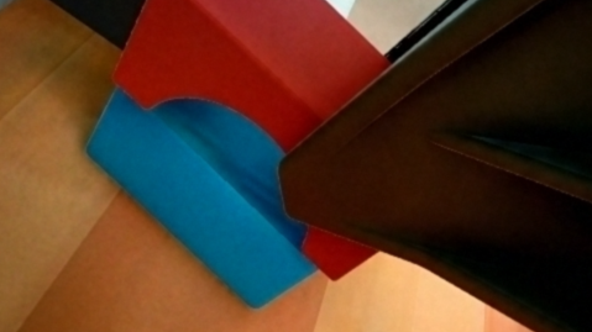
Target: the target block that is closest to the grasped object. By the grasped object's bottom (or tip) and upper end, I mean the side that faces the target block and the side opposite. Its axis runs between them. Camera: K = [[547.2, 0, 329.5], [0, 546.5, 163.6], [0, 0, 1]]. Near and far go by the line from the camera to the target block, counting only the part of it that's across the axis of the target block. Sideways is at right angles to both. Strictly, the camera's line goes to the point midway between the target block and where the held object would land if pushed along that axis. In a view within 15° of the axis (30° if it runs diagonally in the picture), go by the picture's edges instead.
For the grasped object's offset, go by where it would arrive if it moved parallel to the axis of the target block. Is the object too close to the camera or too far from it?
Too close

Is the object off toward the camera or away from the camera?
toward the camera

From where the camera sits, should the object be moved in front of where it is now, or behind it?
behind
